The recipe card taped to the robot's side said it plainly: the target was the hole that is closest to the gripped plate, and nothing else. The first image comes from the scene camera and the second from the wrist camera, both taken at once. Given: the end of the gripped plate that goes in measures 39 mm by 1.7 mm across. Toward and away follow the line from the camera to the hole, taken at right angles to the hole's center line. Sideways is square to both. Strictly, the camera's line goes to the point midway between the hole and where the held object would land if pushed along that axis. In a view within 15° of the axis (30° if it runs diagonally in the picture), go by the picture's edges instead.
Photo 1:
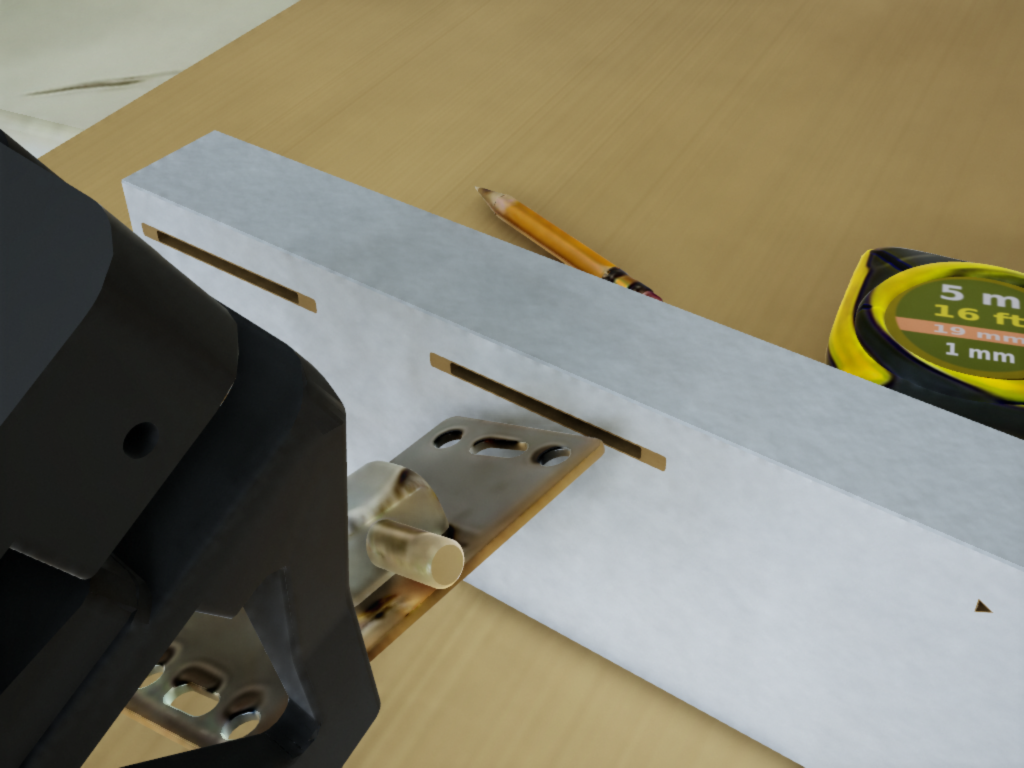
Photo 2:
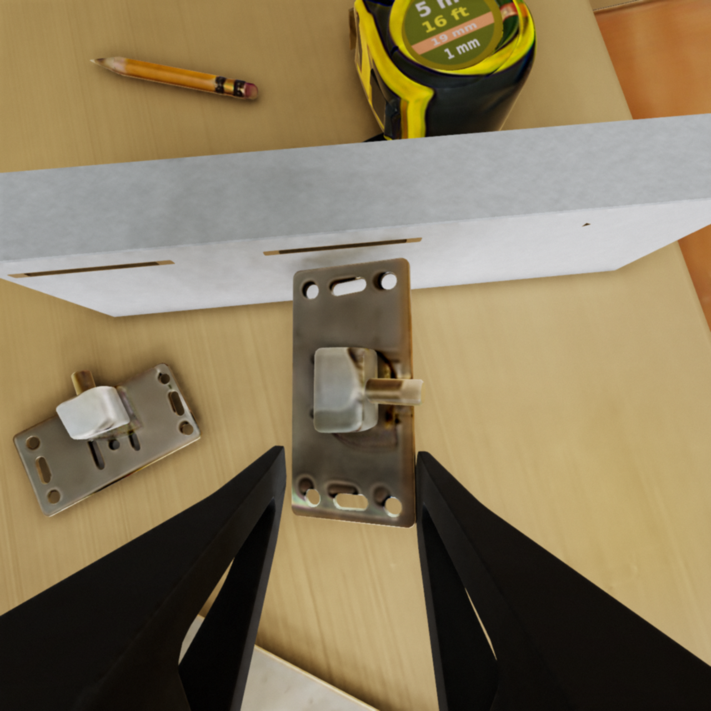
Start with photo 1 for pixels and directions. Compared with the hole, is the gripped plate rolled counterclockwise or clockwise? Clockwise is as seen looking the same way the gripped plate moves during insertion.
counterclockwise

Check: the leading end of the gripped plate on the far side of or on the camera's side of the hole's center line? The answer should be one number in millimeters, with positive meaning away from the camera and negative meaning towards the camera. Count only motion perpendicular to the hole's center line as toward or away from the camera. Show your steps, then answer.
Photo 1: leading end at (526, 428), hole at (541, 408)
Photo 2: leading end at (347, 264), hole at (342, 246)
Let g be the gap along the axis, d the offset away from photo 1's camera, and s the offset downward in photo 1
s ≈ 0.7 mm
In photo 1 it looks 4.1 mm out along the axis: 0.78 g + 0.63 d = 4.1
In photo 2 it looks 0.8 mm across the axis (right is positive): -0.57 d + 0.82 s = 0.8
Solving: g = 5.6 mm, d = -0.4 mm
Answer: -0.4

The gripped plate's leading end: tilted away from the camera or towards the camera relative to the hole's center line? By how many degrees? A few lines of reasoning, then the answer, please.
If it were straight, the gripped plate would be seen about 52° from end-on
It's seen about 56° from end-on
Its back end leans 56 - 52 = 4° away from the camera, so its leading end points towards the camera
Answer: towards, 4°

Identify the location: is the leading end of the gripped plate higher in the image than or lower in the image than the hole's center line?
lower

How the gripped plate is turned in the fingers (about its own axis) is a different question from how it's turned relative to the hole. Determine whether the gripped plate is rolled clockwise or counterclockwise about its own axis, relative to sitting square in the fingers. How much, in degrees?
counterclockwise, 22°

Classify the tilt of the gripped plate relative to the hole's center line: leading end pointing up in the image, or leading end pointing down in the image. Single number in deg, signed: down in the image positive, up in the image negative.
3

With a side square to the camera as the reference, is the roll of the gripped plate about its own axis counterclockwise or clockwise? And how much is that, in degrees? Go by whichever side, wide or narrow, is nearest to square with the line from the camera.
clockwise, 31°
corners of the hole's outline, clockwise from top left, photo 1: (450, 361), (641, 447), (640, 459), (450, 373)
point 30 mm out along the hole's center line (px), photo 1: (433, 509)
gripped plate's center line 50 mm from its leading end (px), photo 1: (308, 607)
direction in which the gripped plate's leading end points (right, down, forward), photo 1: [0.65, -0.50, 0.57]
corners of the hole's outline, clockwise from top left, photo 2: (278, 250), (407, 239), (405, 242), (279, 254)
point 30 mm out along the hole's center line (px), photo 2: (352, 341)
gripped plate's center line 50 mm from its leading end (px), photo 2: (349, 427)
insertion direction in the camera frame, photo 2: [-0.10, -0.99, 0.11]
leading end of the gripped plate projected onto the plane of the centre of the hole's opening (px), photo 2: (345, 246)
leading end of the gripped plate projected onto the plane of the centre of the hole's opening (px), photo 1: (545, 410)
